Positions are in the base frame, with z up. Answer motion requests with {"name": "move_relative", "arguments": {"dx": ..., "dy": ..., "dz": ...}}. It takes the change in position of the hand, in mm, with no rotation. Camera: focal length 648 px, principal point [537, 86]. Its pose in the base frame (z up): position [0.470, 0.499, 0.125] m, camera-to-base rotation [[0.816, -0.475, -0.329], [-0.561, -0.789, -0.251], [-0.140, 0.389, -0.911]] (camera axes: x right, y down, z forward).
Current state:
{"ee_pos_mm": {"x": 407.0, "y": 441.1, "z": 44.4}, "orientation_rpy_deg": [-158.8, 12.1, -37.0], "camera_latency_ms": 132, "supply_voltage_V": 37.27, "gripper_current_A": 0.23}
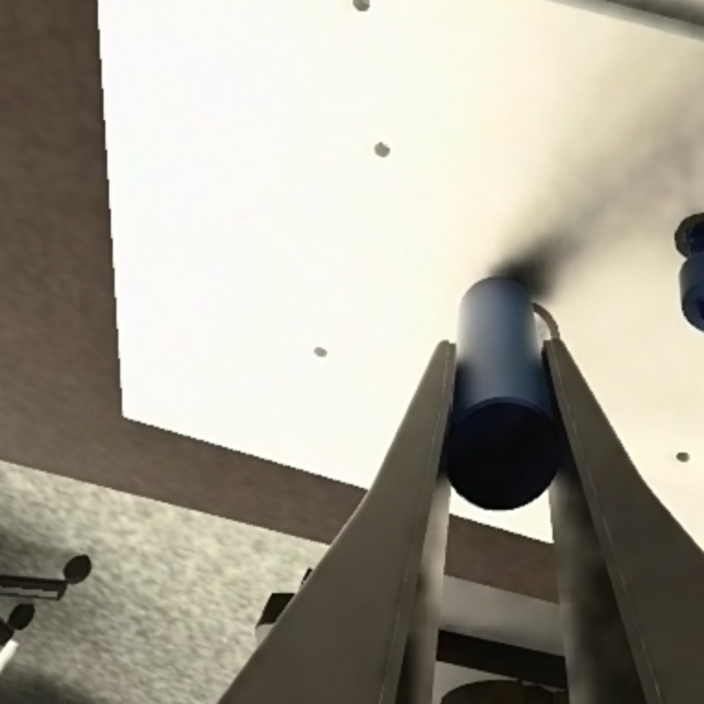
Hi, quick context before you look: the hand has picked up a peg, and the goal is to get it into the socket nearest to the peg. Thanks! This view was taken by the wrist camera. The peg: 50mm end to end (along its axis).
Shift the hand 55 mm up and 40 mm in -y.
{"name": "move_relative", "arguments": {"dx": 0.0, "dy": -40.0, "dz": 55.0}}
